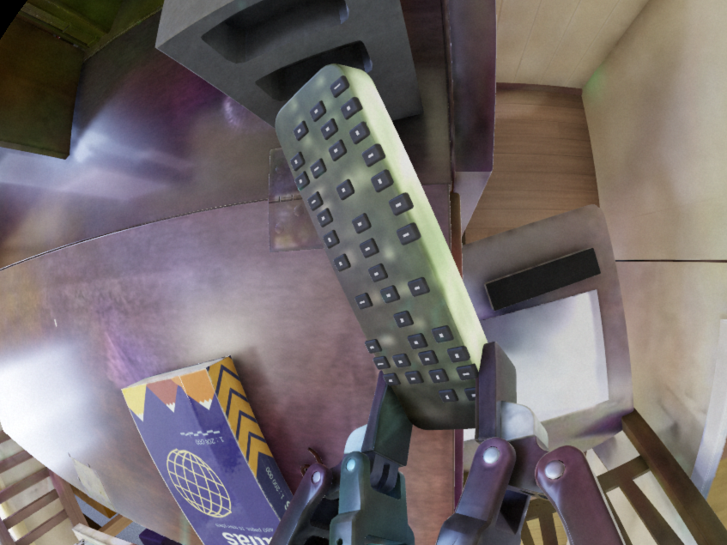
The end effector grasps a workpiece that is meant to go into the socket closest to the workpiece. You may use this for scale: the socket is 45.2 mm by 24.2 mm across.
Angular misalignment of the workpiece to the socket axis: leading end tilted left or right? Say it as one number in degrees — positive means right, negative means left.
-12

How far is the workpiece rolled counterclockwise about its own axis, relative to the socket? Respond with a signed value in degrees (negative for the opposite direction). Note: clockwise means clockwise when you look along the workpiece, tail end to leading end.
28

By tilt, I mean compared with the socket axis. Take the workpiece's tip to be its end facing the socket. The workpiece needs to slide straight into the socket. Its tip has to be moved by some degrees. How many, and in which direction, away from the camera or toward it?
3 degrees, away from the camera.

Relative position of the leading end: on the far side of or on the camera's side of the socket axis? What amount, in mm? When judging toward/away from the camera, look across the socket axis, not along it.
2.2 mm to the camera's side

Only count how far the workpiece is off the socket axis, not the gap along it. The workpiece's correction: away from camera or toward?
Away from the camera.

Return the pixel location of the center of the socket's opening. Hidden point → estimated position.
[315, 73]

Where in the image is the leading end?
[315, 90]

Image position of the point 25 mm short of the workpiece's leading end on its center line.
[338, 142]

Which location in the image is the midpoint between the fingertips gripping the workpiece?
[445, 365]

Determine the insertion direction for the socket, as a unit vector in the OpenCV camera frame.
[-0.21, -0.97, -0.09]

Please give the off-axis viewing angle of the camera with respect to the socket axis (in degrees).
54

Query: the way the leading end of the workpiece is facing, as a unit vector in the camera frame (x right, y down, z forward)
[-0.40, -0.90, -0.18]

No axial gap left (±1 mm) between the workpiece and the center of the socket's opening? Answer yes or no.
No

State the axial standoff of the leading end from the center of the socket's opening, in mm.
10.0

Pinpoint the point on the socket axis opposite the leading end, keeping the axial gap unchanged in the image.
[317, 92]

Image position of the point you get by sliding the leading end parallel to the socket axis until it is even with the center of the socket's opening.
[312, 70]

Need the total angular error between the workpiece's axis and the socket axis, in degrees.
13
